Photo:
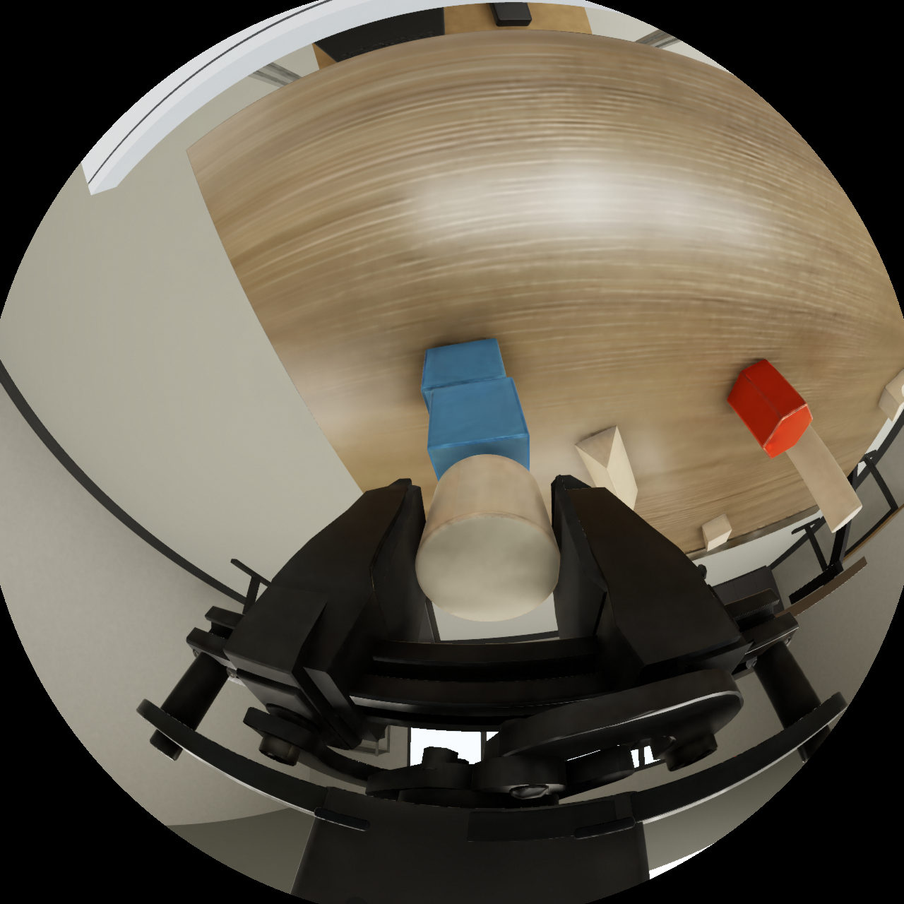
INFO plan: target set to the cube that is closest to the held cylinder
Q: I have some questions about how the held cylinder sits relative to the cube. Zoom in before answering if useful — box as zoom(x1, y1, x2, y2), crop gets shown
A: zoom(400, 390, 660, 650)
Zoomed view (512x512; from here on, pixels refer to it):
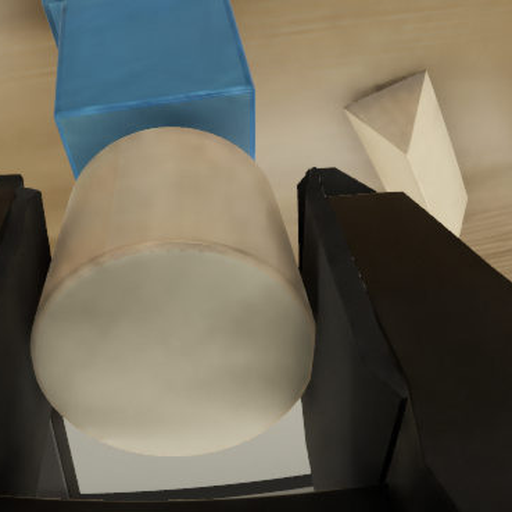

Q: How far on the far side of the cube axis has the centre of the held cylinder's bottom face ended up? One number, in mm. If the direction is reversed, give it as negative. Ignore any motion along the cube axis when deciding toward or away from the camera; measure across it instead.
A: -2.6

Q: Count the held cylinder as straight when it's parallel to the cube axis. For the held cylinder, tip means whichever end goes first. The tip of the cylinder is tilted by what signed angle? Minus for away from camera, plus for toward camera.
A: -27°

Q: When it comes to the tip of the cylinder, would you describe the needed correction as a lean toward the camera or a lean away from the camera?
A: Toward

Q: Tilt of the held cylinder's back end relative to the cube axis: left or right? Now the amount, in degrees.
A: Left, 2 deg

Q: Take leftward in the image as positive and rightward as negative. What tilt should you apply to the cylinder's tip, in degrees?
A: 2°

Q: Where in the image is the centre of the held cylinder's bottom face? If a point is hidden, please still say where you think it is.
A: (172, 224)

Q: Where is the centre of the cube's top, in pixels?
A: (163, 164)

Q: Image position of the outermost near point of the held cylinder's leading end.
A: (167, 124)

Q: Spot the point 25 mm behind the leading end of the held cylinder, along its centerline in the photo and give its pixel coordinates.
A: (172, 341)

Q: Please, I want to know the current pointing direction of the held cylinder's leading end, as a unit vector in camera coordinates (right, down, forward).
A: [0.10, -0.35, 0.93]

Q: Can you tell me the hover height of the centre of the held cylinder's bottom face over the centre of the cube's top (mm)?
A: 12.8 mm

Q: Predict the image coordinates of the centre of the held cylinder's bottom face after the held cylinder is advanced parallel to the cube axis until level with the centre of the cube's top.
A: (166, 153)

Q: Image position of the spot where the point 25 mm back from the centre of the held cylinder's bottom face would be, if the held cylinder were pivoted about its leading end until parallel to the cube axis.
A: (185, 398)
